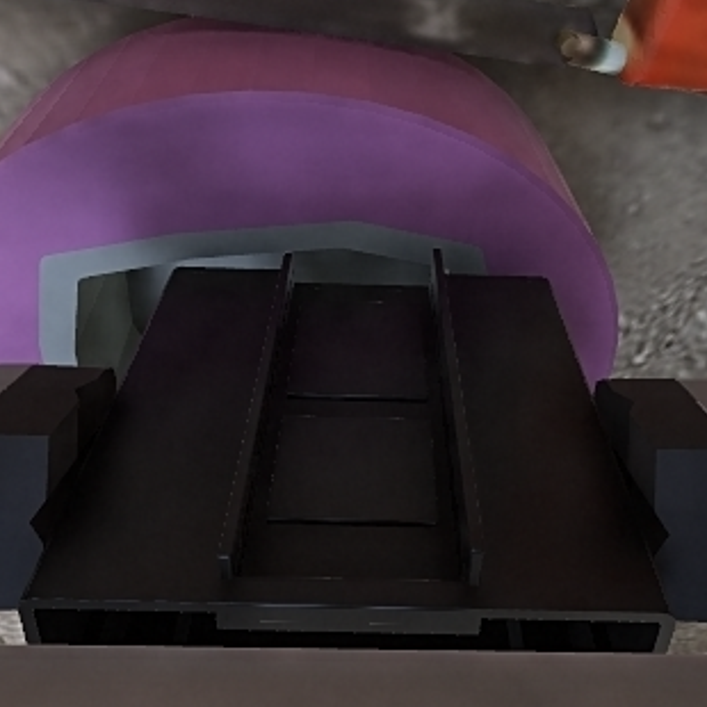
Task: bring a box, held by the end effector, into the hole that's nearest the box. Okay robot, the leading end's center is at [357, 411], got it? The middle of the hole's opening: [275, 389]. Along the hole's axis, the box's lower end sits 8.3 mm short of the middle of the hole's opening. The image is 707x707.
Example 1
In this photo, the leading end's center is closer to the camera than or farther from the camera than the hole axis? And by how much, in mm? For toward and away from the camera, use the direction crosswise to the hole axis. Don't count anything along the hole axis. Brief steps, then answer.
Leading end at [357, 411], hole at [275, 389]
Gap along the axis ≈ 8.3 mm
Pushed straight in, it lands at [355, 369]
Its miss has a component of 18.5 px closer to the camera
Scale that way ≈ 3.23 px/mm
Offset = 18.5 / 3.23 = 5.7 mm
So: closer, 5.7 mm
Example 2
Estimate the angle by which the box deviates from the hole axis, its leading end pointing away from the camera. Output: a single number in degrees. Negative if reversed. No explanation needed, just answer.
7
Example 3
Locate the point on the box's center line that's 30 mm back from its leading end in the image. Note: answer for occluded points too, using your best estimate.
[350, 612]
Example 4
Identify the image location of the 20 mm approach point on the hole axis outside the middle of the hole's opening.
[265, 504]
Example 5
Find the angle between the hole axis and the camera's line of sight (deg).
57°
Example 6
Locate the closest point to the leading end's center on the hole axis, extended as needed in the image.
[271, 433]
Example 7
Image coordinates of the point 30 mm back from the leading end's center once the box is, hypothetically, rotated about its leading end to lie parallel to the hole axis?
[365, 626]
